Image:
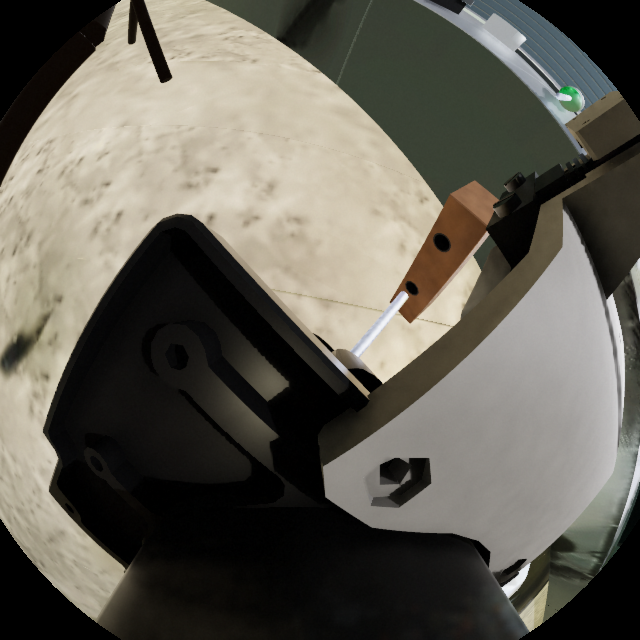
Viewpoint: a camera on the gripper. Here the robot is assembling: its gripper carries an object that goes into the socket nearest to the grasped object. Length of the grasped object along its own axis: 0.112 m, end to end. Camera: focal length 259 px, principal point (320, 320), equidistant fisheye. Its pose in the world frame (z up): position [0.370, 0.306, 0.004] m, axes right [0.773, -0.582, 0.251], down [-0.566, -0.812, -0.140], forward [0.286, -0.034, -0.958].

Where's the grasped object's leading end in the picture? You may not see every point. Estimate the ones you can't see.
(404, 294)
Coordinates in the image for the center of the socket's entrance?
(411, 288)
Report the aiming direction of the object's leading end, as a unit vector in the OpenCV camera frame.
[0.66, -0.65, 0.38]
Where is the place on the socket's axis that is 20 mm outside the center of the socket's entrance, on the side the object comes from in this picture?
(391, 305)
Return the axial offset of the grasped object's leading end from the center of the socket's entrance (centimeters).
0.88 cm
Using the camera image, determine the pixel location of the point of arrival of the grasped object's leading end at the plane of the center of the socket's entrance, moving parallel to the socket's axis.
(413, 287)
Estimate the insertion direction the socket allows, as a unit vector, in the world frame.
[1.00, 0.00, 0.00]
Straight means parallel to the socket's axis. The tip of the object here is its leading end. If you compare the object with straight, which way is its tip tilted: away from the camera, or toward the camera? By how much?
Away from the camera, 4.6 degrees
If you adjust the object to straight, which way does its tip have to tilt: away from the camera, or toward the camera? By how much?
Toward the camera, 4.6 degrees
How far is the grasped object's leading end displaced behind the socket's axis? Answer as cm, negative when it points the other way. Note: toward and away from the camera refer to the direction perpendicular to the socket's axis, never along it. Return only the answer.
-0.15
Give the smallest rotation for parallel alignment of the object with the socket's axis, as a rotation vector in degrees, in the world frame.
[0, -6, -8]
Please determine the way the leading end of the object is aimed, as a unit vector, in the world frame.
[0.99, 0.13, -0.10]
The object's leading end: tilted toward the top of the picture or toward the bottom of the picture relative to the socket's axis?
Up
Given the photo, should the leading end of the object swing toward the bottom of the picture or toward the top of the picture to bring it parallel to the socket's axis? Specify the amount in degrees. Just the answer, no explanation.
Down, 8.6°
